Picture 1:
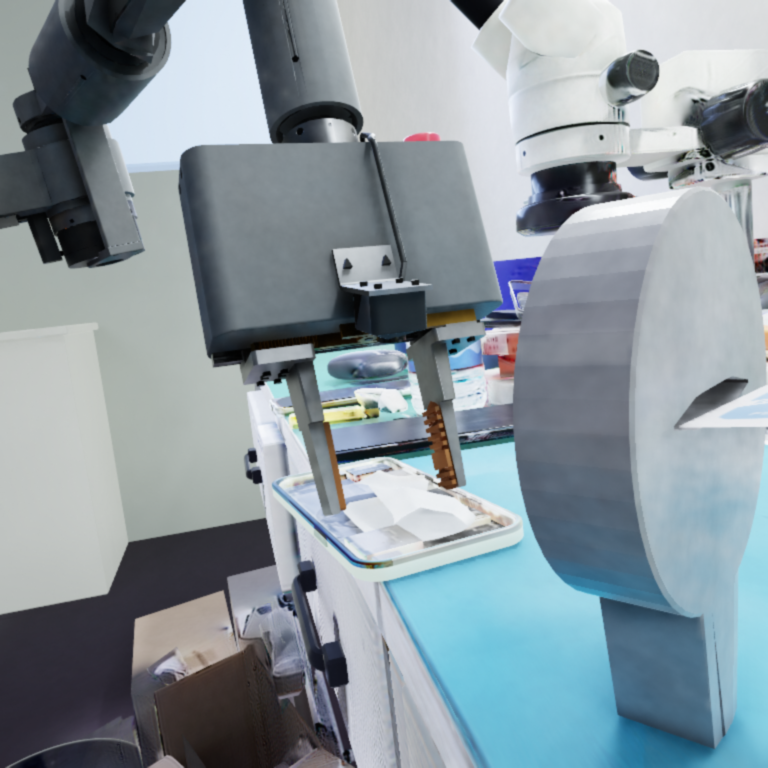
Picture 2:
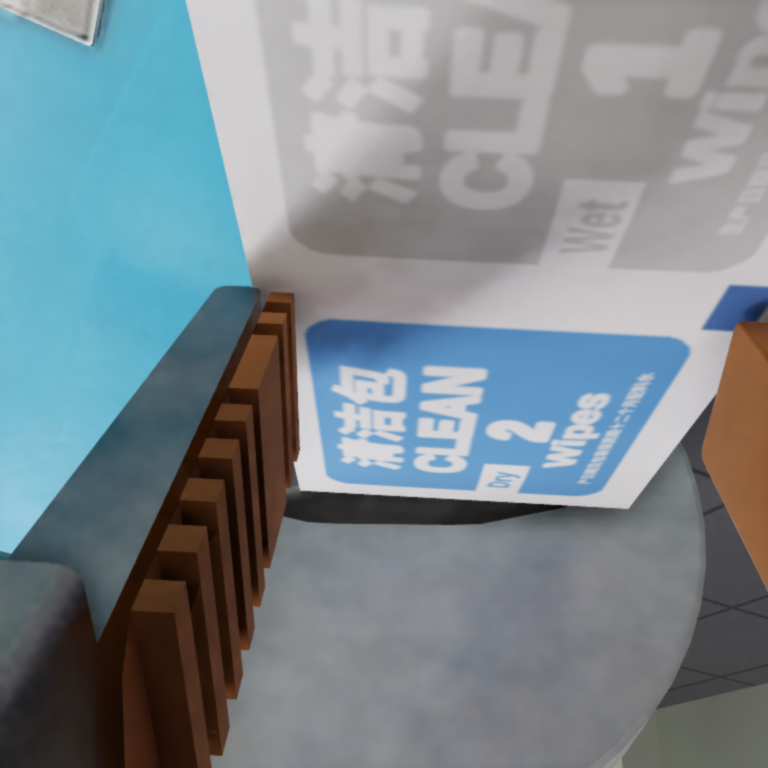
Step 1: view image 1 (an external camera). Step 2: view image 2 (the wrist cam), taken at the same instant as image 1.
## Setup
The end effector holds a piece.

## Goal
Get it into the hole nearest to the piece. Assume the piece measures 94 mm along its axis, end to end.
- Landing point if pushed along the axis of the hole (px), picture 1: [699, 400]
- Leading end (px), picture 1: [733, 401]
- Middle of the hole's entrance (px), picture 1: [715, 401]
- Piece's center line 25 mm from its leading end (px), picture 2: [484, 415]

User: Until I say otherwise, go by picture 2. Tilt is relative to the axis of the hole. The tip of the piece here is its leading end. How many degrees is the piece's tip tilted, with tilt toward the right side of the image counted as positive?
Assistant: -6°

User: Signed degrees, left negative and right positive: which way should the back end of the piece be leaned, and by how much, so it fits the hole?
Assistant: -6°
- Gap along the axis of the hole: 6.0 mm

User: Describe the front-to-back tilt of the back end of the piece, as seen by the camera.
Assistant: Leaning toward the camera

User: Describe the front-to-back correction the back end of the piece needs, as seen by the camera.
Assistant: Leaning away from the camera

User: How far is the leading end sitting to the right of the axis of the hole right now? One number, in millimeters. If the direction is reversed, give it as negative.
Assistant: 9.7

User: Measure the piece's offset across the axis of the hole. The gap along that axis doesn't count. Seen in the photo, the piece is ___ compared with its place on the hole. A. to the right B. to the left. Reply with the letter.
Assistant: A
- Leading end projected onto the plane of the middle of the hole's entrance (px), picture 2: [464, 517]
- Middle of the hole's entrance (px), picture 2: [394, 502]

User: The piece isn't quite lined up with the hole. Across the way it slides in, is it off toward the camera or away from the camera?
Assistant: toward

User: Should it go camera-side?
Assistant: No.
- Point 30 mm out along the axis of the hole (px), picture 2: [369, 386]
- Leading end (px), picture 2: [463, 498]

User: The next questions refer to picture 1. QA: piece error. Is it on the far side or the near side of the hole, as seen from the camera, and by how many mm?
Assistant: Near side, 10.4 mm

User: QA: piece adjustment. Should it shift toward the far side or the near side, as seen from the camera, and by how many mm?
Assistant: Far side, 10.4 mm
